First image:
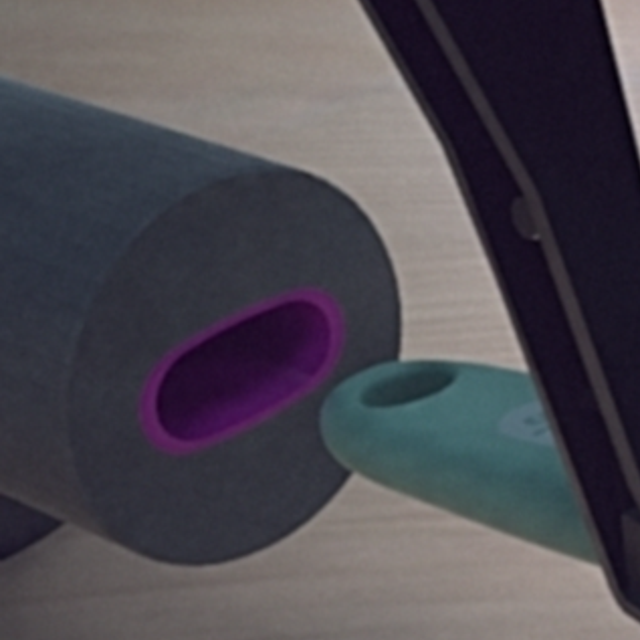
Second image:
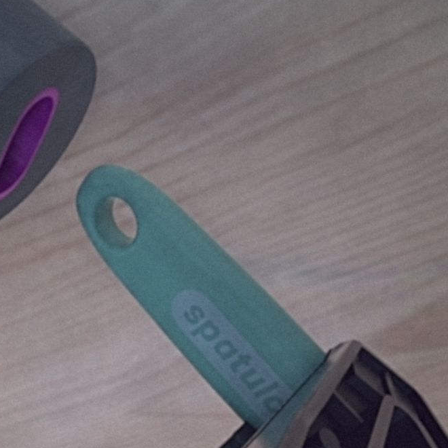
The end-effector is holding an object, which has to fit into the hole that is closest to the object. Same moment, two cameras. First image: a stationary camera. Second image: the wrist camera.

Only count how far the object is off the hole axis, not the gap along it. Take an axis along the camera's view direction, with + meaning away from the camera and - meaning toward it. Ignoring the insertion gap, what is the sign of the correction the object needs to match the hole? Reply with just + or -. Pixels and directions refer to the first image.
-

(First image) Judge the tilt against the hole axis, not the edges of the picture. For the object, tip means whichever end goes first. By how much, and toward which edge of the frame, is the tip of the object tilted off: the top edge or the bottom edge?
3° toward the bottom edge

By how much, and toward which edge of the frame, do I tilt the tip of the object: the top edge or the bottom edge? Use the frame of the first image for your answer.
3° toward the top edge

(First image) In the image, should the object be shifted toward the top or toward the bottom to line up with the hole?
Toward the bottom

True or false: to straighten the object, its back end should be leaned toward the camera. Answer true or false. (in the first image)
false
